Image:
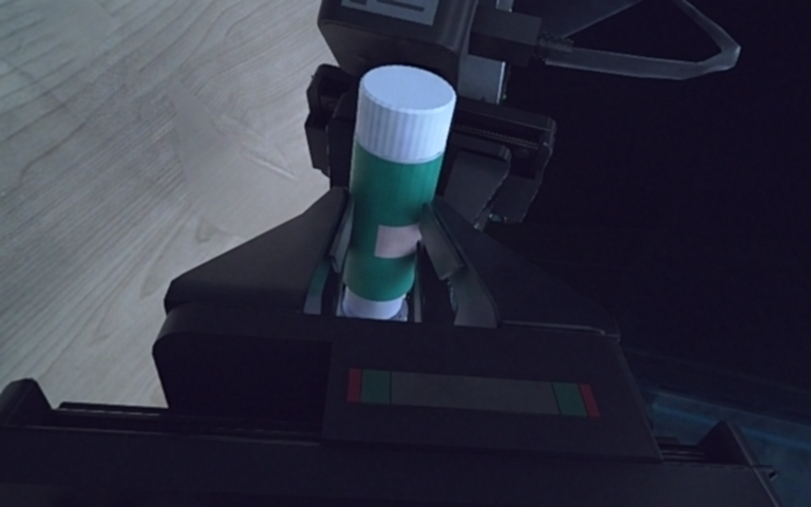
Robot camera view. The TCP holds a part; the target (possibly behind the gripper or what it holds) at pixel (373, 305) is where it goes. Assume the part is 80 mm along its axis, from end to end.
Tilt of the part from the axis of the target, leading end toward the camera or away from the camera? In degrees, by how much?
0°
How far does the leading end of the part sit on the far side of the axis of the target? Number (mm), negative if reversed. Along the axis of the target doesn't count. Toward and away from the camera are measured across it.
1.8
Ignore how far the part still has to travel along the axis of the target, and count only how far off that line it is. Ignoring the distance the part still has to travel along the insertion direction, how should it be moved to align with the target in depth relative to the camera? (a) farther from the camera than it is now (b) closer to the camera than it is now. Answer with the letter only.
b
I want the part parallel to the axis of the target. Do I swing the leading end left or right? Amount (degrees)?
0°
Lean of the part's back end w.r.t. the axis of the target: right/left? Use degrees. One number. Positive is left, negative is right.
0
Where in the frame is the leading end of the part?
(373, 298)
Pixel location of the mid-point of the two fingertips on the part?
(385, 214)
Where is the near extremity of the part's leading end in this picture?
(370, 320)
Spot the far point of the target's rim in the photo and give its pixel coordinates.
(377, 283)
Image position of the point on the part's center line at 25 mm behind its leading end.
(382, 247)
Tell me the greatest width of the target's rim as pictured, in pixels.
61 px
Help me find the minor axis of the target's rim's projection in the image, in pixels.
46 px
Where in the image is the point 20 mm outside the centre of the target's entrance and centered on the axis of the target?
(380, 266)
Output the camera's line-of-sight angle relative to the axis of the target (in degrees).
40°
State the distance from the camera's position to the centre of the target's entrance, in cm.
17.7 cm
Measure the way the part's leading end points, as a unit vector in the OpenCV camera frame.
[-0.15, 0.71, 0.69]
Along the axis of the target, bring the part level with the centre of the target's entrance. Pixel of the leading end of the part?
(373, 301)
